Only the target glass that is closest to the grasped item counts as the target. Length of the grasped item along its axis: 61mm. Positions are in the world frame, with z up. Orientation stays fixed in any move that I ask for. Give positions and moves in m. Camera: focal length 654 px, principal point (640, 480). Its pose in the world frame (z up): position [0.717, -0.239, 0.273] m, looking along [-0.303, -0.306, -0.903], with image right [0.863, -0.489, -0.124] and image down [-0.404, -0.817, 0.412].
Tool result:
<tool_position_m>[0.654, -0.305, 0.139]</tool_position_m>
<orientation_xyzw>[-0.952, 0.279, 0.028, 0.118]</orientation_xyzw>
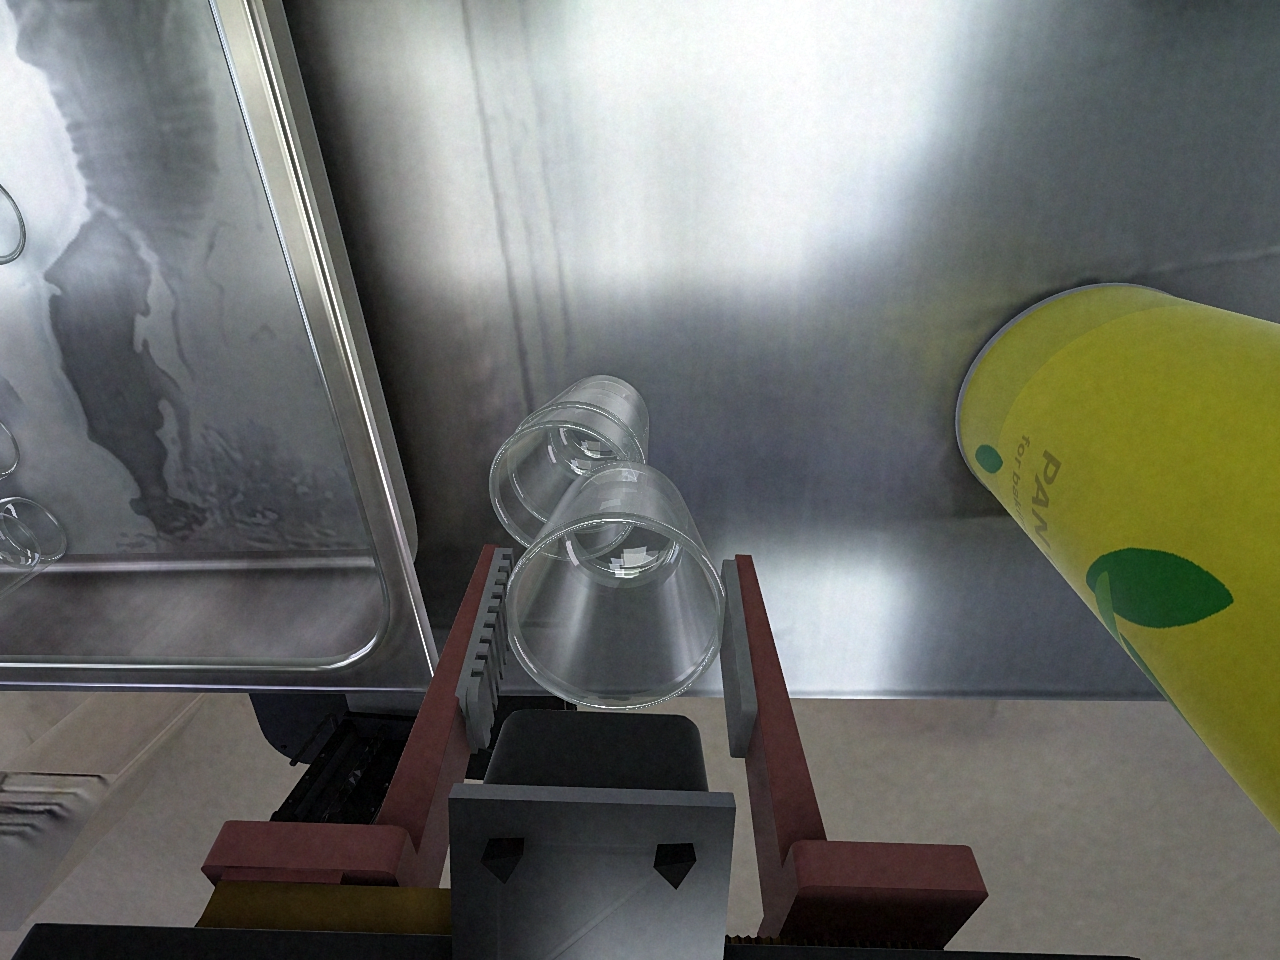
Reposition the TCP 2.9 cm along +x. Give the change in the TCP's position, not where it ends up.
[0.029, 0.000, 0.000]

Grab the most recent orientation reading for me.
[-0.952, 0.279, 0.028, 0.118]

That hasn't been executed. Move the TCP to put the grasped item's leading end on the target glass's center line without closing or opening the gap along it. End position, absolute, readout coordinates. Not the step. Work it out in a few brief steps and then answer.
Now at [0.654, -0.305, 0.139]
Move by [-0.018, 0.012, 0.000]
x: 0.654 - 0.018 = 0.636
y: -0.305 + 0.012 = -0.293
z: 0.139 + 0.000 = 0.139
=> [0.636, -0.293, 0.139]
